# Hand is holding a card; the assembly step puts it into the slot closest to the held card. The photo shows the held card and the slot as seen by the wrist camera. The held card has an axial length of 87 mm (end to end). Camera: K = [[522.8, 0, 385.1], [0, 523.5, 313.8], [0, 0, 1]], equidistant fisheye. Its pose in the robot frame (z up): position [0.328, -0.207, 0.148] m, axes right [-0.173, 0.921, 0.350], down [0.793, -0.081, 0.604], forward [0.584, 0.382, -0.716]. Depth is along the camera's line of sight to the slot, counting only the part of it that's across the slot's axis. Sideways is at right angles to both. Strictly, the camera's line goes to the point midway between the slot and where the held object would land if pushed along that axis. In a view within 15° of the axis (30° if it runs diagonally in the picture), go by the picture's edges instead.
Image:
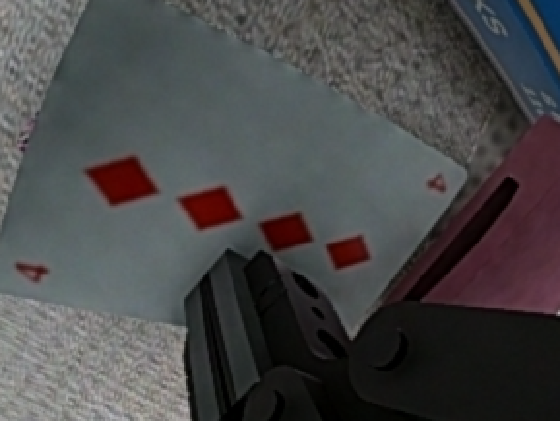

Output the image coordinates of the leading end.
(400, 266)
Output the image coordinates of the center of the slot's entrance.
(432, 278)
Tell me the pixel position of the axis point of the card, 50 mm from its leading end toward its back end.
(221, 208)
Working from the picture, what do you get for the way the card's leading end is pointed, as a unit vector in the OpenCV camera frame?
[0.66, 0.15, 0.73]
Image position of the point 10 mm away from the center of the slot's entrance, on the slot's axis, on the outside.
(410, 268)
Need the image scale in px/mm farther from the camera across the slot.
3.5
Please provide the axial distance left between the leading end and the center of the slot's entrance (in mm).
3.4 mm
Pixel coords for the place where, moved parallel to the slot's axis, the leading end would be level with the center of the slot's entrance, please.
(407, 270)
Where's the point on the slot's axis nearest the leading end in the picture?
(425, 275)
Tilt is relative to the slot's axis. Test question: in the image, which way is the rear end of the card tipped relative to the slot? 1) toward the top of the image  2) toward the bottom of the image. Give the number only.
2
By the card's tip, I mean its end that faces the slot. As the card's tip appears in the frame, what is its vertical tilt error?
Tip tilted up
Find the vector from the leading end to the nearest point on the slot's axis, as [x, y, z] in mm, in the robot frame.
[-1.8, 3.3, 6.7]
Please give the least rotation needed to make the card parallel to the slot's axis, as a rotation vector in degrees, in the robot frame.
[-4, 1, -6]
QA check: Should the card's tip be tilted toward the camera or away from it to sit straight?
The tip should be tilted 6° away from the camera.
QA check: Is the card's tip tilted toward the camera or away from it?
The tip is tilted 6° toward the camera.
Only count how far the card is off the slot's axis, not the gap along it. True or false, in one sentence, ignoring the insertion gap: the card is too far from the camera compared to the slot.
True, it is too far from the camera.
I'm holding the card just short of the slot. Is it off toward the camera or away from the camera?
It's off away from the camera.
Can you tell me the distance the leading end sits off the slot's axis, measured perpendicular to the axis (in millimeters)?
7.7 mm
